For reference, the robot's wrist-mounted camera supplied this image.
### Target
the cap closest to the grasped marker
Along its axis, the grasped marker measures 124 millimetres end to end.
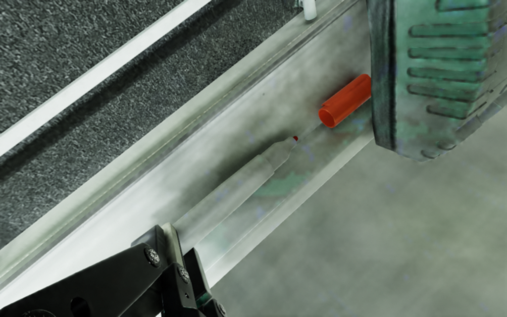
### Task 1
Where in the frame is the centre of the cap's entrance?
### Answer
(326, 118)
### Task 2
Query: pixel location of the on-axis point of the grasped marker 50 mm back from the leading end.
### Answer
(242, 184)
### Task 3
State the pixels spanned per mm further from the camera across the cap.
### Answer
0.8
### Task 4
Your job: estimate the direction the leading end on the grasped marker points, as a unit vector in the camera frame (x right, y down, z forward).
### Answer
[0.73, -0.61, 0.31]
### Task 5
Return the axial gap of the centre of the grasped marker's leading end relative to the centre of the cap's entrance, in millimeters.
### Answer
25.0 mm
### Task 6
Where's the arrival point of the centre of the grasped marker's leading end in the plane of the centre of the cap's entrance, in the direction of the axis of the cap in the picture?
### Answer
(323, 116)
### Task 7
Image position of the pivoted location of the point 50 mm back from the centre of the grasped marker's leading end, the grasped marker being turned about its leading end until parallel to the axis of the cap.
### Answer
(239, 182)
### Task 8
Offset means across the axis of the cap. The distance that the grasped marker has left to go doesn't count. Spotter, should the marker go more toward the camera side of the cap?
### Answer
Yes
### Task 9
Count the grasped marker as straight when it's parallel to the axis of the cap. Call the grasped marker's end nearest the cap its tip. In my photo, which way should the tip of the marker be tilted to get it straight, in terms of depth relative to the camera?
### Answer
Toward the camera
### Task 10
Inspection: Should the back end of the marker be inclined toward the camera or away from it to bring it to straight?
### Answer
The back end should be inclined 6° away from the camera.
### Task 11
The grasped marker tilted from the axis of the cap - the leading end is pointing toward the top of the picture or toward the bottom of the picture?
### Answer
up
